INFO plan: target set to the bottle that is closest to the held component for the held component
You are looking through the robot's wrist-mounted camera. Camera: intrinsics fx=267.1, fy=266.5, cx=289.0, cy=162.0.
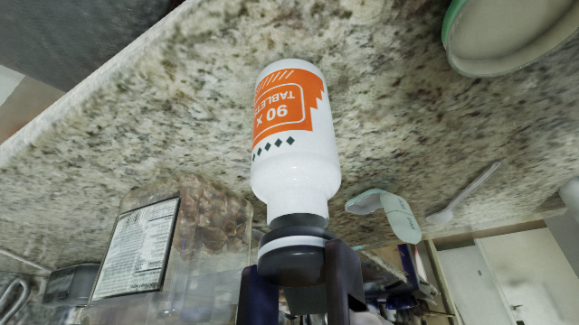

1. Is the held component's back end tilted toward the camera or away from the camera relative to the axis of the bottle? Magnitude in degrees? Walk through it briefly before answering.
Leading end at (298, 245)
10 mm back along its center line: (299, 264)
If it were straight, that would be at (300, 266)
The difference has a component of 0.9 px toward the camera
At about 0.48 px/mm, that's 0.9 / 0.48 = 1.9 mm
Its back end leans asin(1.9 / 10) = 11° that way, so its leading end points away from the camera
Answer: 11 degrees toward
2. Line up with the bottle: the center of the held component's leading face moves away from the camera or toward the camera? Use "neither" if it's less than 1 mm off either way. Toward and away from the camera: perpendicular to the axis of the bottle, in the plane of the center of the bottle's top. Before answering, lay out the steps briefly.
Leading end at (298, 245), bottle at (298, 224)
Gap along the axis ≈ 9.5 mm
Pushed straight on, it lands at (297, 227)
Its miss has a component of 2.8 px away from the camera
Scale that way ≈ 0.69 px/mm
Offset = 2.8 / 0.69 = 4.1 mm
Answer: Toward
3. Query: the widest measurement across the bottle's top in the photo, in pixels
63
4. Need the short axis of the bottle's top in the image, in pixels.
23
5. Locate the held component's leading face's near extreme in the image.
(297, 224)
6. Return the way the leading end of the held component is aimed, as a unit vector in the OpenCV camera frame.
[-0.02, -0.72, 0.69]
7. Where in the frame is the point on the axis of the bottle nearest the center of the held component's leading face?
(299, 242)
